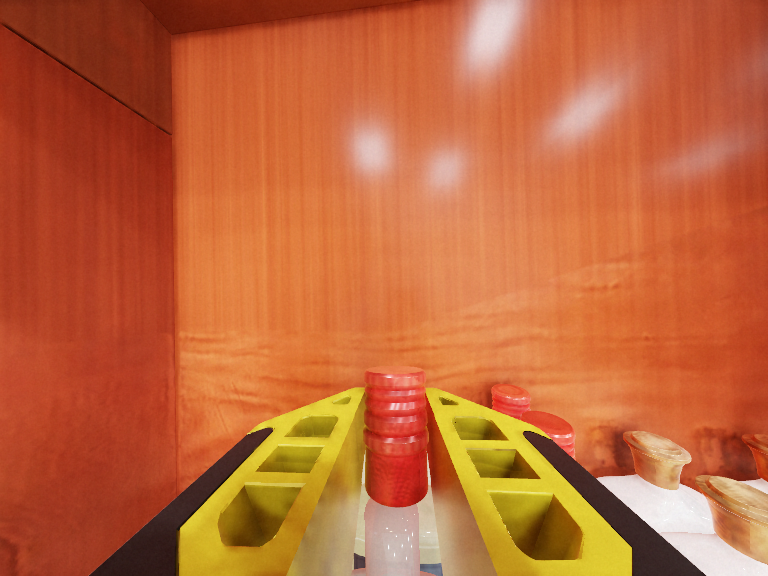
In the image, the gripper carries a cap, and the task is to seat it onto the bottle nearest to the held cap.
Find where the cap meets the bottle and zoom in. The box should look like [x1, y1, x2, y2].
[250, 286, 540, 576]
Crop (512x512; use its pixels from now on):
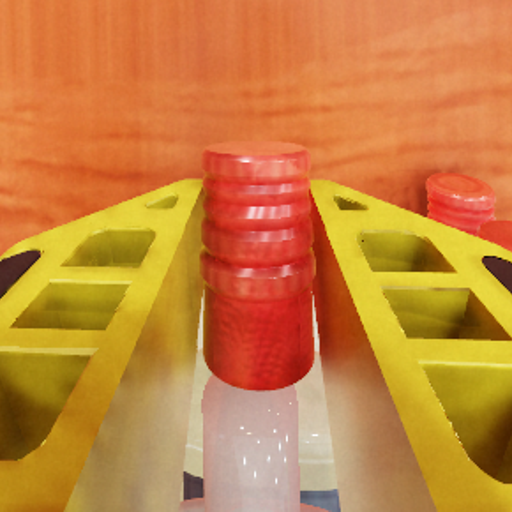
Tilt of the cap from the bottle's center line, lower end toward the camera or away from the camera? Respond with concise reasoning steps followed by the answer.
Lower end at [258, 352]
30 mm back along its center line: [256, 180]
If it were straight, that would be at [254, 191]
The difference has a component of 14.0 px away from the camera
At about 2.32 px/mm, that's 14.0 / 2.32 = 6.0 mm
Its upper end leans asin(6.0 / 30) = 12° that way, so its lower end points toward the camera
=> Toward
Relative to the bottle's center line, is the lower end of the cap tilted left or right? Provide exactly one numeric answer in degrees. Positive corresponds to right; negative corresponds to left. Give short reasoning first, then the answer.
Lower end at [258, 352]
30 mm back along its center line: [256, 180]
If it were straight, that would be at [254, 191]
The difference has a component of 2.3 px right
At about 5.12 px/mm, that's 2.3 / 5.12 = 0.4 mm
Its upper end leans asin(0.4 / 30) = 1° that way, so its lower end points left
=> -1
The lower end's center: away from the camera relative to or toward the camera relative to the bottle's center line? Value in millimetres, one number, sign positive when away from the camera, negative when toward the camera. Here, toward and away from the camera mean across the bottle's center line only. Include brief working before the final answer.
Lower end at [258, 352], bottle at [249, 397]
Gap along the axis ≈ 10.9 mm
Pushed straight on, it lands at [259, 411]
Its miss has a component of 14.2 px toward the camera
Scale that way ≈ 5.29 px/mm
Offset = 14.2 / 5.29 = 2.7 mm
=> -2.7
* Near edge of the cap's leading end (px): [260, 395]
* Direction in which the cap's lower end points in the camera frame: [0.01, 0.98, -0.21]
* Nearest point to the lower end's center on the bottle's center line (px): [248, 340]
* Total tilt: 12°
